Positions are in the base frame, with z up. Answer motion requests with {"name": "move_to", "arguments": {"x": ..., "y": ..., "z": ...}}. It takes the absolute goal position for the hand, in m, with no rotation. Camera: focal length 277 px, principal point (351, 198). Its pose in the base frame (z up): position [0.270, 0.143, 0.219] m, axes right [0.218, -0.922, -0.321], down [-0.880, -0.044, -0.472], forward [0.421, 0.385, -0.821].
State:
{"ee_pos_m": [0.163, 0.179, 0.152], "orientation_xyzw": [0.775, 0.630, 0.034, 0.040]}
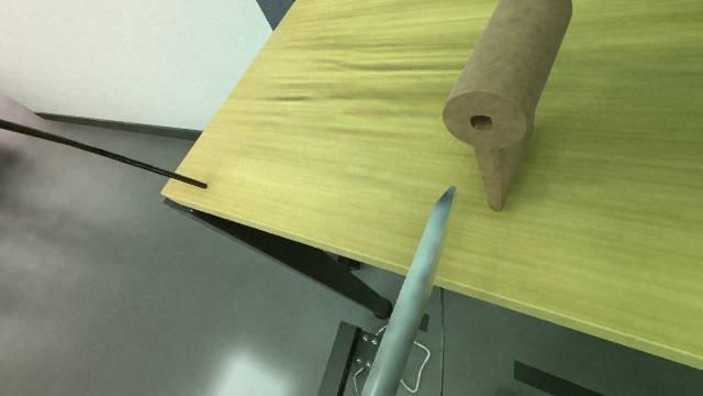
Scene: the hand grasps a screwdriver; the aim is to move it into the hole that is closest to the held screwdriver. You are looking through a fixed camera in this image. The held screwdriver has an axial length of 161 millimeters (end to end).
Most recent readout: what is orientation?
[0.775, 0.630, 0.034, 0.040]
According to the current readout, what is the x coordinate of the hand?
0.163 m
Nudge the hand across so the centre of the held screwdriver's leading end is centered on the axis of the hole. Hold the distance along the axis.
{"name": "move_to", "arguments": {"x": 0.163, "y": 0.179, "z": 0.152}}
